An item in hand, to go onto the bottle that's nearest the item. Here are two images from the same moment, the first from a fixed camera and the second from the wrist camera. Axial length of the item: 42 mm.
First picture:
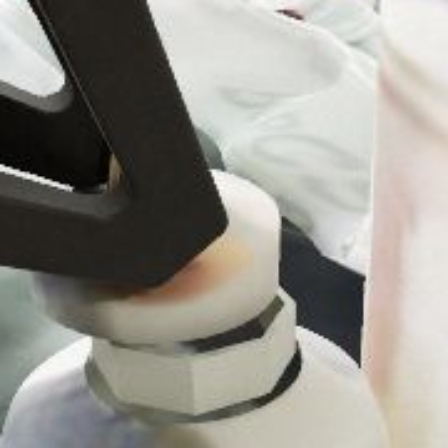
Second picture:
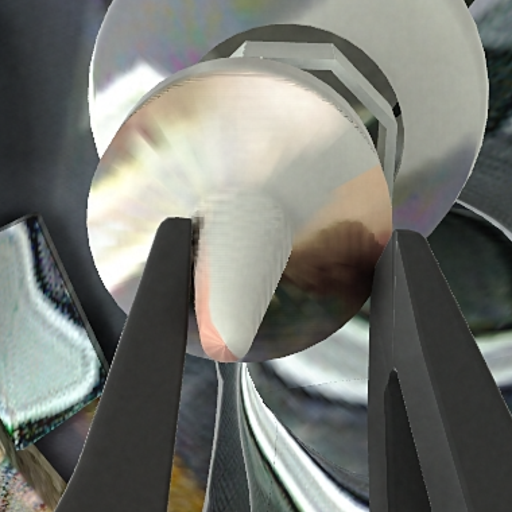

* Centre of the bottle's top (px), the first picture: (194, 304)
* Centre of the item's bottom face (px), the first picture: (160, 282)
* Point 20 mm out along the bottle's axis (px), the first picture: (186, 192)
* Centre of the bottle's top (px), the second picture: (285, 165)
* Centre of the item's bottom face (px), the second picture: (243, 191)
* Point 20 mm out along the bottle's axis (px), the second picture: (284, 222)
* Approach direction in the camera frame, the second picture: [0.03, -0.31, 0.95]
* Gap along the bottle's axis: 1.8 mm
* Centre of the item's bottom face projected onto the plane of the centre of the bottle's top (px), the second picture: (243, 186)
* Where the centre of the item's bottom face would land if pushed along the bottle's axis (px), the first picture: (160, 292)
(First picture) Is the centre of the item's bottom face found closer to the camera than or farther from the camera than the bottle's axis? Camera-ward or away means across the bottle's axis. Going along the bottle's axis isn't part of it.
Farther
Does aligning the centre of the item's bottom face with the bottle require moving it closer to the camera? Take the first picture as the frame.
Yes
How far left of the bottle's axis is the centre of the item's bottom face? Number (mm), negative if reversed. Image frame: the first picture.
4.9
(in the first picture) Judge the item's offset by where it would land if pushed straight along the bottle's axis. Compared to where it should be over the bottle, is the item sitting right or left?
left
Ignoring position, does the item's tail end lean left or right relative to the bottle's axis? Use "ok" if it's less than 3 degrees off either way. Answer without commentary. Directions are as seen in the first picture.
ok
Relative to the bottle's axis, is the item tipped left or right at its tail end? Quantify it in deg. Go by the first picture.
Right, 1 degree
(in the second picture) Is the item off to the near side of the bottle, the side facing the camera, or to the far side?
far
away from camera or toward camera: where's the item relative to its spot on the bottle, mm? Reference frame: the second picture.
away from camera, 3.5 mm
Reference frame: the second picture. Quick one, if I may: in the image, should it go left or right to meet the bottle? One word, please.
right
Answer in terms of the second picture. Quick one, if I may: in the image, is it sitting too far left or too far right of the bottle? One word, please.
left
